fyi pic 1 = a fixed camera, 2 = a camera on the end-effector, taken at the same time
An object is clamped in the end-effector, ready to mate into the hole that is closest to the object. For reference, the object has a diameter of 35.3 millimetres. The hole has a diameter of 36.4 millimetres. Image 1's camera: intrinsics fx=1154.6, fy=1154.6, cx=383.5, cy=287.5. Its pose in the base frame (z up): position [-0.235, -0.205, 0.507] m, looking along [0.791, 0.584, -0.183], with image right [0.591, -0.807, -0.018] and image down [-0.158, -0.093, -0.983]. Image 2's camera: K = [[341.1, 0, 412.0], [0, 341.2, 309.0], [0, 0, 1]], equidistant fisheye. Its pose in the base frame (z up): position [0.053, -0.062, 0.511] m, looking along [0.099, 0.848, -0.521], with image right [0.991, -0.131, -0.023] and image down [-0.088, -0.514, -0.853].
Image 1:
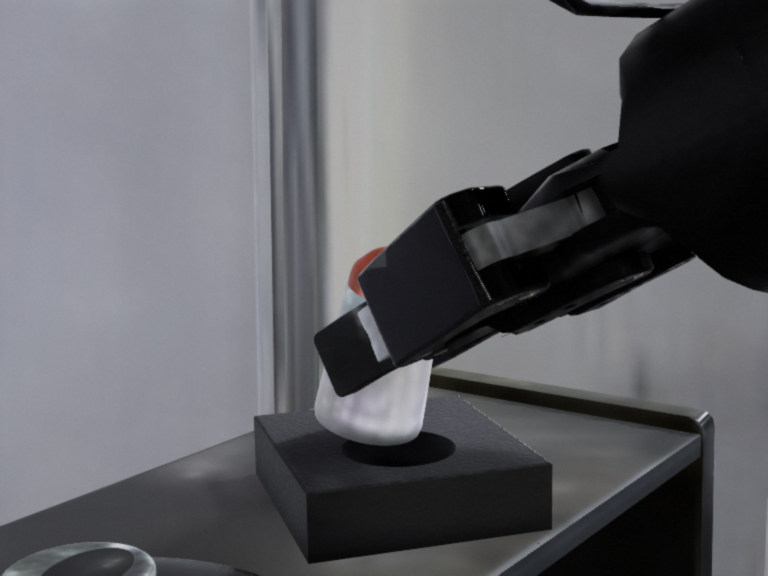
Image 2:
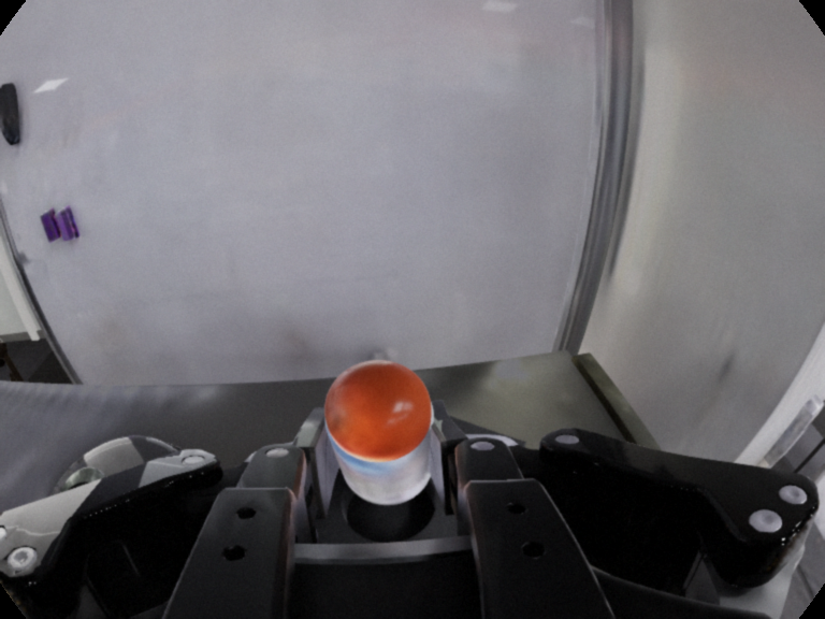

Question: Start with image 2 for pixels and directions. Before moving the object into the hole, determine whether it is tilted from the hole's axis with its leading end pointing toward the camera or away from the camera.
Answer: Away
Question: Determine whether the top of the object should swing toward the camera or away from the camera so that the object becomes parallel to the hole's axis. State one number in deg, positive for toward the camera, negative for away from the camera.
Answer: -15
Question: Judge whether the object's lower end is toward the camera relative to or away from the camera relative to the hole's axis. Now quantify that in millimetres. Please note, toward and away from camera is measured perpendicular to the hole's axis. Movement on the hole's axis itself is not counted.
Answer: Away, 13.0 mm
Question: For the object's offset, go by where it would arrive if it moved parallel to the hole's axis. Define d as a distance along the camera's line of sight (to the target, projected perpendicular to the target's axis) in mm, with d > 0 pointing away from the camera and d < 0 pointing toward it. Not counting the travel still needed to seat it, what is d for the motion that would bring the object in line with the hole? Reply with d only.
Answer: -13.0
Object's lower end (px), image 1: [367, 420]
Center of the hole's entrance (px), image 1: [398, 447]
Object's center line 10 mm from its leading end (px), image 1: [373, 392]
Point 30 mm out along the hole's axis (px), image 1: [396, 355]
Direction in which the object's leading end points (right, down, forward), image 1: [-0.19, 0.93, 0.33]
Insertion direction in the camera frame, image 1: [0.02, 0.98, 0.18]
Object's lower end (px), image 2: [387, 463]
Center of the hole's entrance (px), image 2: [388, 499]
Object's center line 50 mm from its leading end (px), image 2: [377, 404]
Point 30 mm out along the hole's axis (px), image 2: [380, 458]
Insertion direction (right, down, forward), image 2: [0.02, 0.85, 0.52]
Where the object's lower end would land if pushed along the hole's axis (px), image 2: [388, 471]
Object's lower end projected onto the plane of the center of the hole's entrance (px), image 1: [367, 439]
